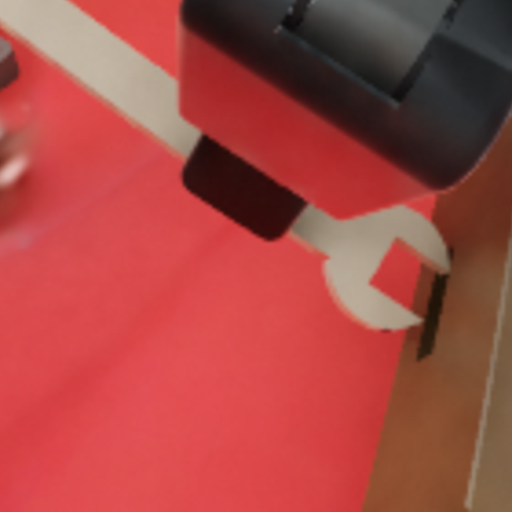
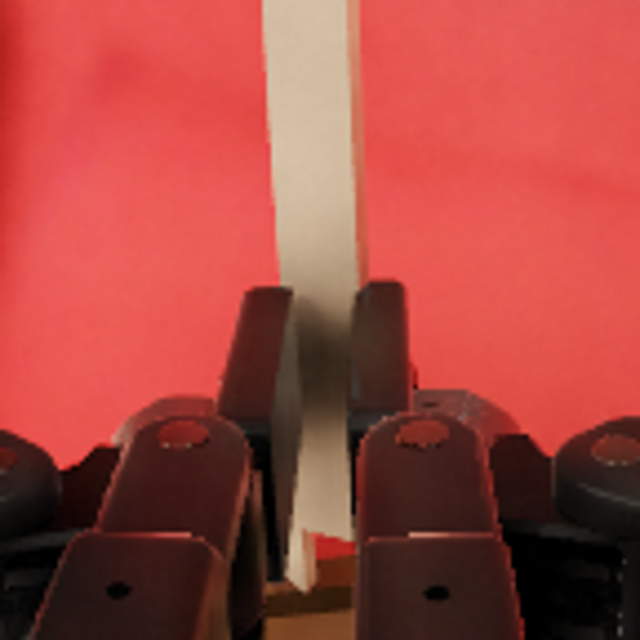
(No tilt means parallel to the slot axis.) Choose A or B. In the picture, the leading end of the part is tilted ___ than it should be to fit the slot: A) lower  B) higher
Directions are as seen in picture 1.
A
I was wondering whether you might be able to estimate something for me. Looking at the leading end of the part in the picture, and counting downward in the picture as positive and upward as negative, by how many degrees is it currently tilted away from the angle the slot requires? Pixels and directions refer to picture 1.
+5°
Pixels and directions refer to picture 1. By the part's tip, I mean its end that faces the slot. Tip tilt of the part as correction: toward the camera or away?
As correction, the tip should be tilted 7° away from the camera.
